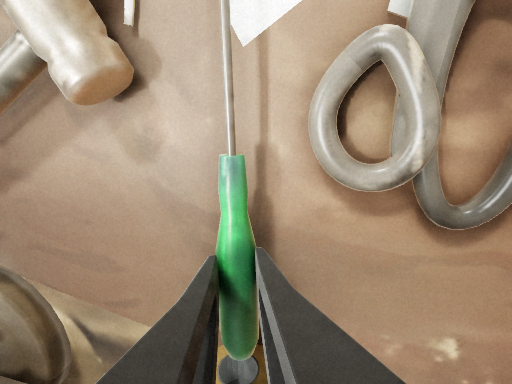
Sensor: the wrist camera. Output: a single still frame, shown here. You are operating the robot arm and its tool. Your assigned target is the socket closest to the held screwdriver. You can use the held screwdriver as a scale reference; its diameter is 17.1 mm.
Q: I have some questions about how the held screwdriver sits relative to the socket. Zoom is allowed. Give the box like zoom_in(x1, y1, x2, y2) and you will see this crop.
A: zoom_in(130, 214, 300, 384)
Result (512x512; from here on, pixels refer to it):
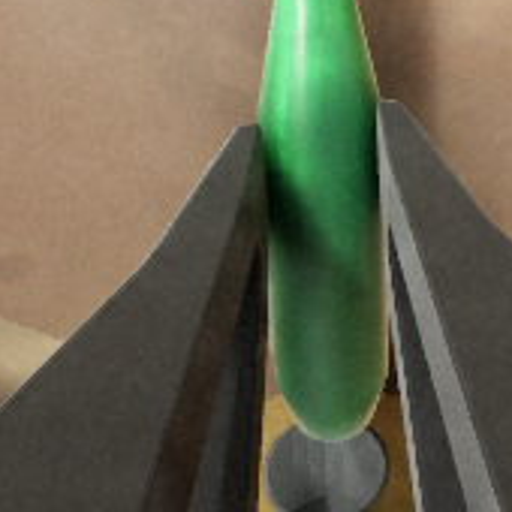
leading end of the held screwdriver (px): (334, 411)
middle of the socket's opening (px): (326, 467)
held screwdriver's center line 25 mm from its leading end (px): (327, 274)
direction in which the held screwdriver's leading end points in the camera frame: [0.02, 0.96, 0.28]
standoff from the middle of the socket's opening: 7.9 mm
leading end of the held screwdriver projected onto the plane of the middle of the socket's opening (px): (336, 452)
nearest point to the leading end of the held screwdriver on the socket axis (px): (324, 426)

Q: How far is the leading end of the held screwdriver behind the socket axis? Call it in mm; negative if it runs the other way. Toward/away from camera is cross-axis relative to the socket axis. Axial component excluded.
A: 2.4

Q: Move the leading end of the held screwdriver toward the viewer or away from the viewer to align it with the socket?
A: toward

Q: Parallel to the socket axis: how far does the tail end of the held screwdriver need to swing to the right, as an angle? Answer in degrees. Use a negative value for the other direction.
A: 0
